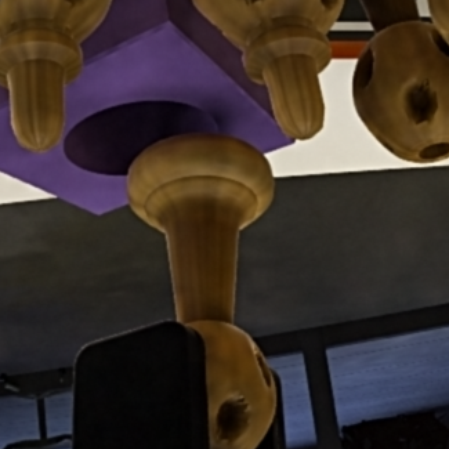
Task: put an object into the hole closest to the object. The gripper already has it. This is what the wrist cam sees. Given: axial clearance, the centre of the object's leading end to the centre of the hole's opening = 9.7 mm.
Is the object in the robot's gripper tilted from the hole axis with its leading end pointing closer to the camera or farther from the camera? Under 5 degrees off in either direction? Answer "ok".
Farther
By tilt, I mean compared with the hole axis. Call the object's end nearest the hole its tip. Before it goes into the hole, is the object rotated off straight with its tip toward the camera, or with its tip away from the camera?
It's rotated with its tip away from the camera.
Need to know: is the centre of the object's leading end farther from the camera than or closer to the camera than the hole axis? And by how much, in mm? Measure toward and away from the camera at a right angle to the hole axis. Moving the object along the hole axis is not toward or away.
2.0 mm closer
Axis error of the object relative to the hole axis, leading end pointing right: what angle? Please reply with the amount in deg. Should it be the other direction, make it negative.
6
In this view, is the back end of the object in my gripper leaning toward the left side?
Yes
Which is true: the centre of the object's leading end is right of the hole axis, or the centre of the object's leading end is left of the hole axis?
Right
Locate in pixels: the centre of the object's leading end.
x=199, y=173
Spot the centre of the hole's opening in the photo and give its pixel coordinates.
x=140, y=141
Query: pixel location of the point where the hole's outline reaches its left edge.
x=64, y=153
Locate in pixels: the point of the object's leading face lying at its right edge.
x=272, y=170
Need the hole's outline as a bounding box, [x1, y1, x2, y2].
[63, 100, 217, 175]
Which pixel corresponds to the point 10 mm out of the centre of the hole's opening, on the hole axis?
x=146, y=187
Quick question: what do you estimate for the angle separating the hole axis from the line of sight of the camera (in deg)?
62
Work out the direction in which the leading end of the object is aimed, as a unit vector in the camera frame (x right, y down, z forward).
[-0.02, -0.90, 0.44]
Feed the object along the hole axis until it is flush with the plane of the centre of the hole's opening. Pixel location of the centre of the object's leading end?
x=192, y=128
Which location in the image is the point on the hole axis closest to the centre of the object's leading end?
x=146, y=186
